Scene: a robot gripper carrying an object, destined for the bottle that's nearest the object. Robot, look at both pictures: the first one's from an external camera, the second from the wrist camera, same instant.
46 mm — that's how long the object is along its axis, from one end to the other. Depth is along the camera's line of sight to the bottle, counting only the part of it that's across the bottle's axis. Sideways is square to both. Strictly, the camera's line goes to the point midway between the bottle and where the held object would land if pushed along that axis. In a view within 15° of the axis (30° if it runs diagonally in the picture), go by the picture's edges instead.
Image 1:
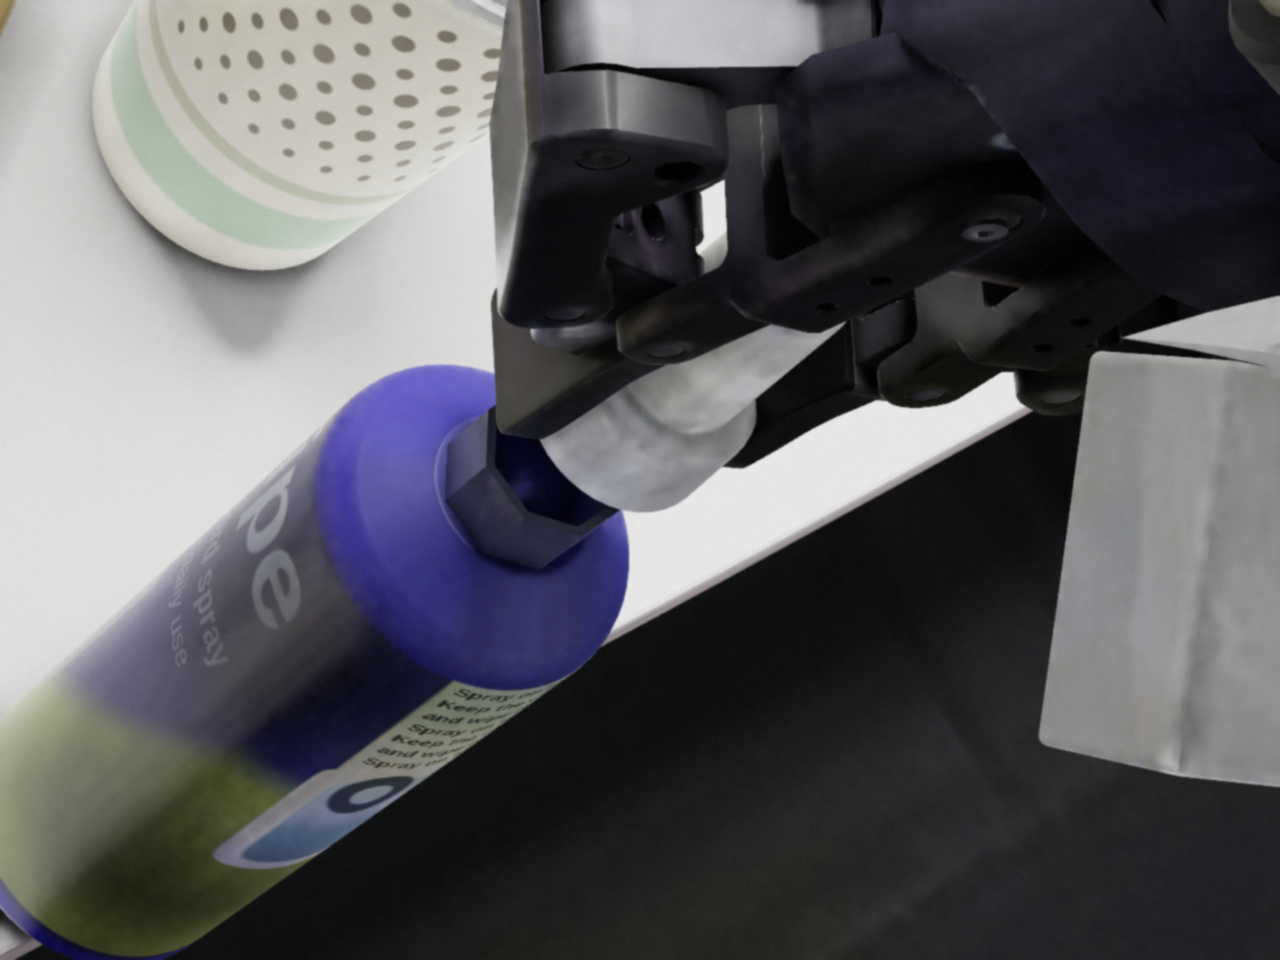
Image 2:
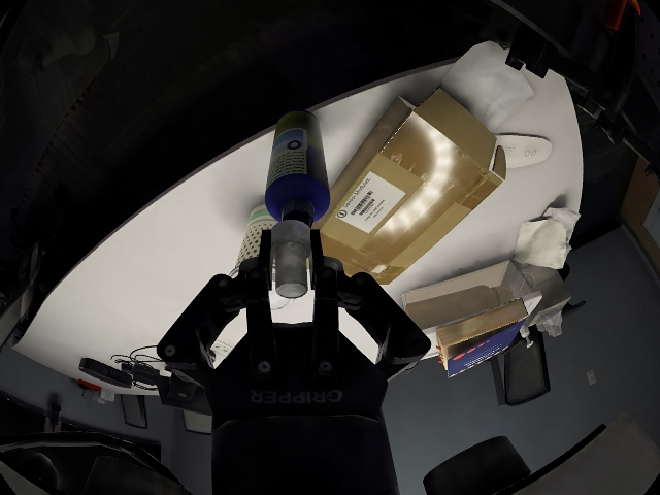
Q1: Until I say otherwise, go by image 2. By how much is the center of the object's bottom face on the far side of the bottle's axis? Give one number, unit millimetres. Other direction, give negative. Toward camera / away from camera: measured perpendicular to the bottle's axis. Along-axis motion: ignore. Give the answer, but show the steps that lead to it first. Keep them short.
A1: Image 2: leading end at (290, 234), bottle at (297, 221)
Image 1: leading end at (618, 418), bottle at (555, 459)
Let g be the gap along the axis, d the offset away from image 2's camera, and s the offset to the right in image 2
s ≈ -5.0 mm
In image 2 it looks 8.4 mm out along the axis: 0.7 g + 0.71 d + 0.01 s = 8.4
In image 1 it looks 1.2 mm across the axis (down is positive): -0.78 d - 0.63 s = 1.2
Solving: g = 9.5 mm, d = 2.5 mm
Final answer: 2.5
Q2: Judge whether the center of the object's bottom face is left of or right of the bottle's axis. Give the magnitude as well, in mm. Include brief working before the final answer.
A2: Leading end at (290, 234), bottle at (297, 221)
Gap along the axis ≈ 9.5 mm
Pushed straight on, it lands at (290, 224)
Its miss has a component of 7.0 px left
Scale that way ≈ 1.41 px/mm
Offset = 7.0 / 1.41 = 5.0 mm
Final answer: 5.0 mm left
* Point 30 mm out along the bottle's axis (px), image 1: (668, 366)
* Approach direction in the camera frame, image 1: [-0.52, 0.41, 0.75]
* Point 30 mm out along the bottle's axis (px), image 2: (298, 255)
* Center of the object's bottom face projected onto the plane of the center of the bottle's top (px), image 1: (583, 446)
